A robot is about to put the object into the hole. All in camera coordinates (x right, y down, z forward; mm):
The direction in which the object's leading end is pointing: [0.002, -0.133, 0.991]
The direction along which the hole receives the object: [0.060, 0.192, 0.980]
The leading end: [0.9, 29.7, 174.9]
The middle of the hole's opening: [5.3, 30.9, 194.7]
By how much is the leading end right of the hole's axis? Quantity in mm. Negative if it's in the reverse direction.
-3.2
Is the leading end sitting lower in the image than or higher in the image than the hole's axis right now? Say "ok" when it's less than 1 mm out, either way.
lower
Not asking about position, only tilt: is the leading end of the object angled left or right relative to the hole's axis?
left
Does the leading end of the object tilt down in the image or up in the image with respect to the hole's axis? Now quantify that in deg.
18.7° up
